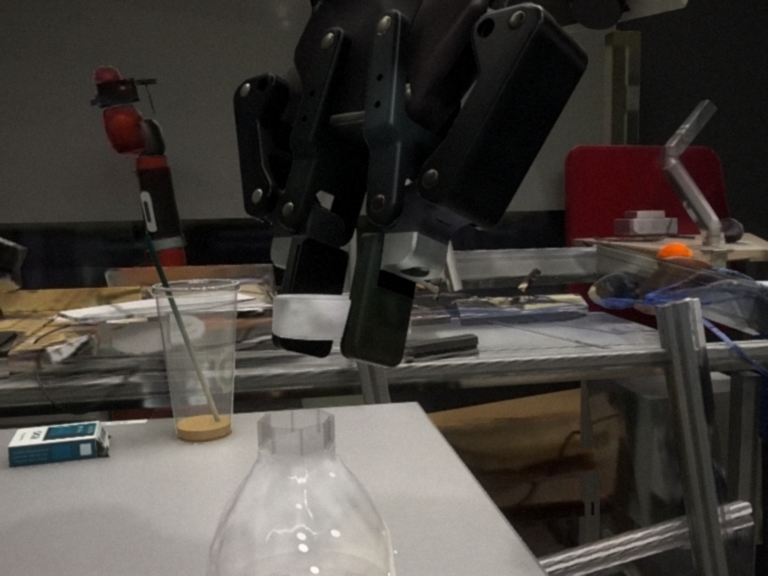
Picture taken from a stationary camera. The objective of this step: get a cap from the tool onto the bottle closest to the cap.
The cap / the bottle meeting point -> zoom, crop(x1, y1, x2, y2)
crop(190, 250, 430, 490)
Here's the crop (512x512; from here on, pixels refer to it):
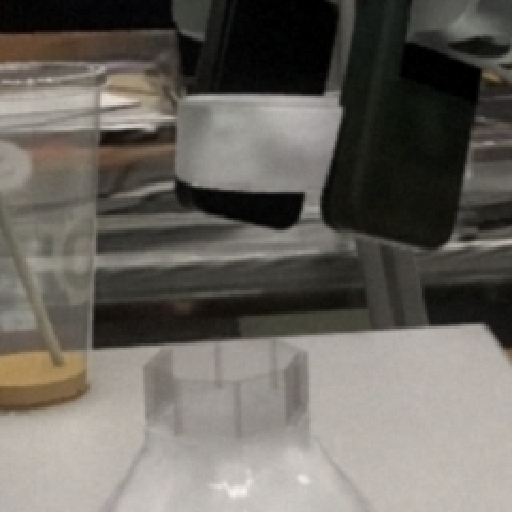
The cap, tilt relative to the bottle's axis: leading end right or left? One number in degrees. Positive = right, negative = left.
-3
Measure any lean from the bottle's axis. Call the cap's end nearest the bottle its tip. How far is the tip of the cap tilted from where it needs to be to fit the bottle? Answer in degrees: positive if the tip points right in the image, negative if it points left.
-3°
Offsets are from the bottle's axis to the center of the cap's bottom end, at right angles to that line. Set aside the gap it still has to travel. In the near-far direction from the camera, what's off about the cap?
It's too near the camera.
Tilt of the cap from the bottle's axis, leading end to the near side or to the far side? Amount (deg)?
Near side, 5°
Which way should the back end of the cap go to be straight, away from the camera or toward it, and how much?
Toward the camera, 5 degrees.
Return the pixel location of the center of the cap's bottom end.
[278, 182]
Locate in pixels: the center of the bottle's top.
[225, 358]
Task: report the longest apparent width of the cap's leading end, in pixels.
205 px
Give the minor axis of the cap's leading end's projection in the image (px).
21 px
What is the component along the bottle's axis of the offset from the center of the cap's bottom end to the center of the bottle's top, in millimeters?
26.8 mm
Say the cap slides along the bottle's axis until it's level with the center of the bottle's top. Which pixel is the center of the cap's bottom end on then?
[284, 361]
